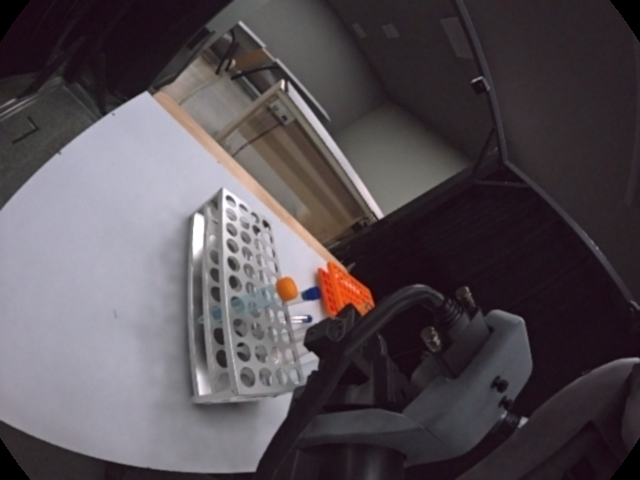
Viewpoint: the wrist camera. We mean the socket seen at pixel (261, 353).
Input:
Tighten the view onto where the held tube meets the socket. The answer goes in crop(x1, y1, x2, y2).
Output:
crop(210, 330, 310, 430)
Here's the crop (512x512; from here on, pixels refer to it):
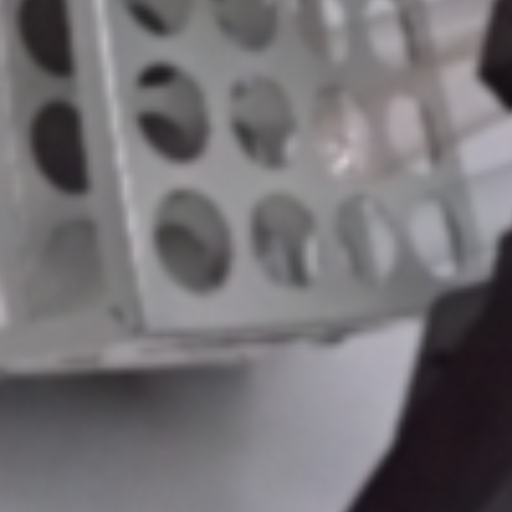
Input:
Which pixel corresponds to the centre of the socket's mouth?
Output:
[263, 122]
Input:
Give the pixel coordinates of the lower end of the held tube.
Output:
[327, 155]
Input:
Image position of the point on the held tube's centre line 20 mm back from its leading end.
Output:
[414, 114]
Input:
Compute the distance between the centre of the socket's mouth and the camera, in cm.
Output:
25.6 cm
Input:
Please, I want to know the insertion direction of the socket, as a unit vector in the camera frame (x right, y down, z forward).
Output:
[-0.83, 0.46, 0.32]
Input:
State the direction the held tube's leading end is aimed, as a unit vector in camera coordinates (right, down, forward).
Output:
[-0.80, 0.55, 0.23]
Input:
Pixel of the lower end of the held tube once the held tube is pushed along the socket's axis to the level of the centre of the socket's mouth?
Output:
[258, 175]
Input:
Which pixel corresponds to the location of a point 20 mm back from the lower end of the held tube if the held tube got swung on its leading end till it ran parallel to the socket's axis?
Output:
[416, 127]
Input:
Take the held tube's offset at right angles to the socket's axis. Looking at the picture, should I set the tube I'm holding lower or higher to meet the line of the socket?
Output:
higher
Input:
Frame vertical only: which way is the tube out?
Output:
Toward the bottom
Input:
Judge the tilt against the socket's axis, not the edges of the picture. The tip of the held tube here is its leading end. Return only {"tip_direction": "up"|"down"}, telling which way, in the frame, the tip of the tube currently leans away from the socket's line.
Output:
{"tip_direction": "down"}
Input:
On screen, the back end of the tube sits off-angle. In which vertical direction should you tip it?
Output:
Down
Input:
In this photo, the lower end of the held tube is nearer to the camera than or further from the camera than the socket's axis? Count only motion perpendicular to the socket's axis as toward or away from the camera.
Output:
nearer
